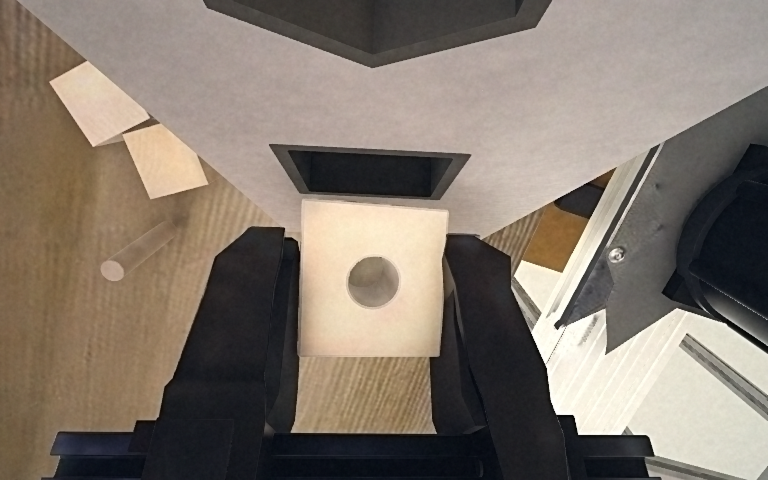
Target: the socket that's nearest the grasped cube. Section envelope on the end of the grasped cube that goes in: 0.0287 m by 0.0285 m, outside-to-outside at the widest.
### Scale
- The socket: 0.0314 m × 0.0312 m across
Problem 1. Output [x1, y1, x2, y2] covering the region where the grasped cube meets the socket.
[260, 90, 580, 410]
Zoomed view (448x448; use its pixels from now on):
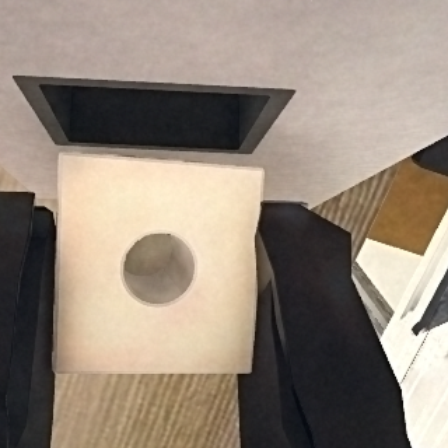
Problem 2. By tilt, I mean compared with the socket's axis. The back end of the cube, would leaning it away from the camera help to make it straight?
No
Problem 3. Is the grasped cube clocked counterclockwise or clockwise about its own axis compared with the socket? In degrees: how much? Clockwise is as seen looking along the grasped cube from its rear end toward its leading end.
clockwise, 8°
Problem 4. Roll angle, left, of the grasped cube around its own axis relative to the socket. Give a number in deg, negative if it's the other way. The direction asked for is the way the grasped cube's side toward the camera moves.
-8
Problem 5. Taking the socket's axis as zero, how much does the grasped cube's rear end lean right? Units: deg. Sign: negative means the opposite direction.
-1
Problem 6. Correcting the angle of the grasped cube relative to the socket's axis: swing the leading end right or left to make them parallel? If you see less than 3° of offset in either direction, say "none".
none
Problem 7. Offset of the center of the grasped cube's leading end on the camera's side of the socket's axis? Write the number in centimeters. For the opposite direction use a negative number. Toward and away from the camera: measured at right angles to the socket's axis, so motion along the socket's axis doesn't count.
0.0
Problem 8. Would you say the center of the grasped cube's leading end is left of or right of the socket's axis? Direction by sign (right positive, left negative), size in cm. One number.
0.0
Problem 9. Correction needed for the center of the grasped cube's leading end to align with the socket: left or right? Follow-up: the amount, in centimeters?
0.0 cm
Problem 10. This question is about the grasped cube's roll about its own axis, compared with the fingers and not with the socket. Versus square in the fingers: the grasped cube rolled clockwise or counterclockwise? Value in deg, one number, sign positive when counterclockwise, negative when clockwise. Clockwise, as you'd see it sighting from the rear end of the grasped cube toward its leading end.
-6
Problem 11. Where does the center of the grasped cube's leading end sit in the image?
[151, 155]
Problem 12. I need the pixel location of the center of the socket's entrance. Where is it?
[154, 122]
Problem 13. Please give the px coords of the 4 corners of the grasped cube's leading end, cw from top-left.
[58, 150], [61, 150], [217, 159], [266, 162]
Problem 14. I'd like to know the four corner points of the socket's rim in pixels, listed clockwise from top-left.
[37, 83], [271, 95], [238, 150], [69, 142]
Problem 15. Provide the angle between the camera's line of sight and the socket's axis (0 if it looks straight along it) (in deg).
74°
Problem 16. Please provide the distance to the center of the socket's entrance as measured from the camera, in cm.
9.8 cm
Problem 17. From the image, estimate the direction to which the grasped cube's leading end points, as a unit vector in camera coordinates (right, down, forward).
[0.06, -0.99, -0.09]
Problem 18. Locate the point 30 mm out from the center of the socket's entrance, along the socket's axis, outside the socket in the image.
[145, 312]
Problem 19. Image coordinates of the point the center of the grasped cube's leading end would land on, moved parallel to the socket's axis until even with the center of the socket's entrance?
[153, 122]
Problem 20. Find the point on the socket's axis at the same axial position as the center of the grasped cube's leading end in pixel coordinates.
[153, 156]
